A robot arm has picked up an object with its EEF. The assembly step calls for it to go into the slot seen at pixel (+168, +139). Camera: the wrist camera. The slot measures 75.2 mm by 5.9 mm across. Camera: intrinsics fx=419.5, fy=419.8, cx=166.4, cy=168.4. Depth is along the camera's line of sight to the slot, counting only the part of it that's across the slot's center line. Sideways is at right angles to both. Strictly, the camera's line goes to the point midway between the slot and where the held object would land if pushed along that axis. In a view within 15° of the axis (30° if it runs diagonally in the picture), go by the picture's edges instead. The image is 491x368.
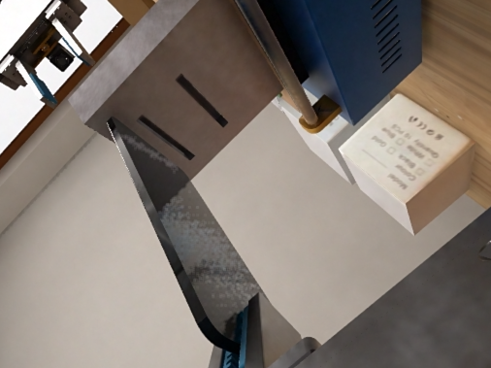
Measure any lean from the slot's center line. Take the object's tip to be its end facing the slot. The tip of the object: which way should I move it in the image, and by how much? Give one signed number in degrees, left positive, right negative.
4°

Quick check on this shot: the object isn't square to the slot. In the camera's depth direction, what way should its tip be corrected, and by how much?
Toward the camera, 17°

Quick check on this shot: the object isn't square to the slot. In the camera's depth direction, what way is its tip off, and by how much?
Away from the camera, 17°

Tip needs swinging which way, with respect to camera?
Toward the camera.

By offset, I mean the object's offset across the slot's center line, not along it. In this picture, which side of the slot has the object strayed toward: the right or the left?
It has strayed toward the left.

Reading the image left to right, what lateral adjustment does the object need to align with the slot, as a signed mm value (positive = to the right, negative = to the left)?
+14.5 mm

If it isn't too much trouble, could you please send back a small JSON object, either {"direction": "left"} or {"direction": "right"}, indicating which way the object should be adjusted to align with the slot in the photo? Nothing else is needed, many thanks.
{"direction": "right"}

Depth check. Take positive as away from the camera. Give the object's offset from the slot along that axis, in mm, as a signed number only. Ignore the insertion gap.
-23.3

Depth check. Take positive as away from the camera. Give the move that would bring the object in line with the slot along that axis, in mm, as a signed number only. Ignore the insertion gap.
+23.3

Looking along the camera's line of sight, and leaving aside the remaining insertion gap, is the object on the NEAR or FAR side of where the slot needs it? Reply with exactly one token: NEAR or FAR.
NEAR
